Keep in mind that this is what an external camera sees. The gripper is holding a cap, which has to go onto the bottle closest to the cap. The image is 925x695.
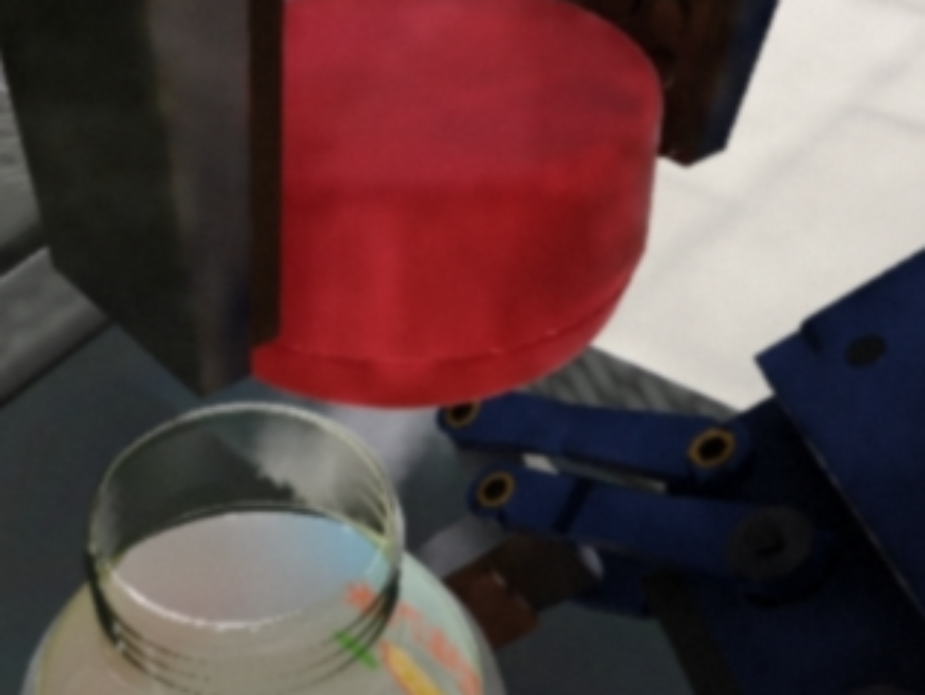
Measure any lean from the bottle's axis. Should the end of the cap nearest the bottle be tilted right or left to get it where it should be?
right

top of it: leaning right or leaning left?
right

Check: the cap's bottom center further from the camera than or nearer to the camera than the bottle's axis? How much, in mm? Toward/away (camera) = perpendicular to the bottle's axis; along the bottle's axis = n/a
further, 9.2 mm

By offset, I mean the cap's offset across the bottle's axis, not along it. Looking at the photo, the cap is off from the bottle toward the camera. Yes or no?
No

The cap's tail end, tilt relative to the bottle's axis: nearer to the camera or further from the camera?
further

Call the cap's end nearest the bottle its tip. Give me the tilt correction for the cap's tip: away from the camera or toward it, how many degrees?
Away from the camera, 4.0°

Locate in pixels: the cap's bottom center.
[390, 280]

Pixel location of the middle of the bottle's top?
[239, 509]

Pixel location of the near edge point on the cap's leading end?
[404, 419]

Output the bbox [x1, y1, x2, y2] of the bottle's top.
[86, 403, 395, 632]

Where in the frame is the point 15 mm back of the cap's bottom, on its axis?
[404, 109]

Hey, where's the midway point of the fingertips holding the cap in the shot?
[396, 197]

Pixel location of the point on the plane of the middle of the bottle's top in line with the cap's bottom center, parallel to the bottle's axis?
[382, 436]

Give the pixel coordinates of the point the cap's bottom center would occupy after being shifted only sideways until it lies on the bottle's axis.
[225, 358]

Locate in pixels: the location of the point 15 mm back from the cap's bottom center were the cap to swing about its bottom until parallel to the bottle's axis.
[399, 117]
